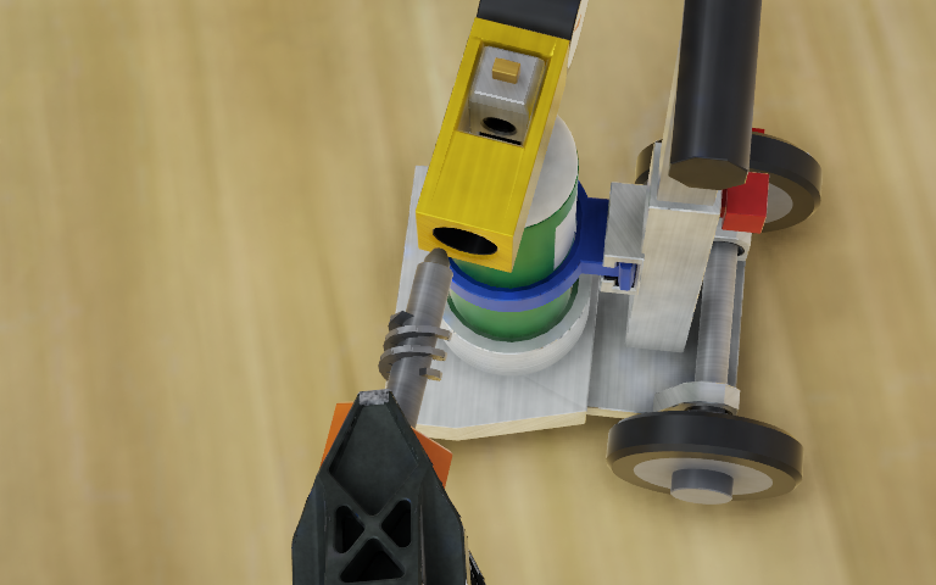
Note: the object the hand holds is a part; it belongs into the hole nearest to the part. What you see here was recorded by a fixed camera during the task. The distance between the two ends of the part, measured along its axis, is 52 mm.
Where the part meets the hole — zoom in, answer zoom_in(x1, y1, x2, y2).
zoom_in(330, 100, 600, 370)
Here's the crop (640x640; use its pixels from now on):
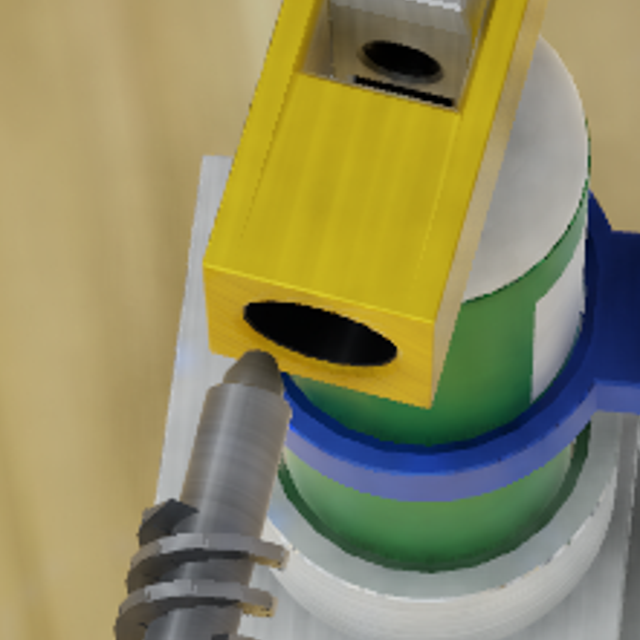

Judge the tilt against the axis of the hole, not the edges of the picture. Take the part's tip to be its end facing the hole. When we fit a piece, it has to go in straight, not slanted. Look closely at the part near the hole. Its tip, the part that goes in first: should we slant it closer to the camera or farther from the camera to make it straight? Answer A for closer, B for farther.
A
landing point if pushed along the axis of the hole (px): [271, 319]
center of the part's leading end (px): [261, 354]

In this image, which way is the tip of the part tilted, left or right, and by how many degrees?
Left, 3 degrees

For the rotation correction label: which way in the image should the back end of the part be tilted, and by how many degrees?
Left, 3°
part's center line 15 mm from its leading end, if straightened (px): [207, 526]

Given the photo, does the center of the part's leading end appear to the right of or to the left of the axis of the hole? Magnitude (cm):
0.40 cm left

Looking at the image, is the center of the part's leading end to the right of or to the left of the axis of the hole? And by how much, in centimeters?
0.40 cm left
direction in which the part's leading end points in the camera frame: [0.22, -0.90, 0.37]
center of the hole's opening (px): [318, 337]
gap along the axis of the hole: 0.31 cm

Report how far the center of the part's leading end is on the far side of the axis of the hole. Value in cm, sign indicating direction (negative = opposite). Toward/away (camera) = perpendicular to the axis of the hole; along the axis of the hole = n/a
-0.09
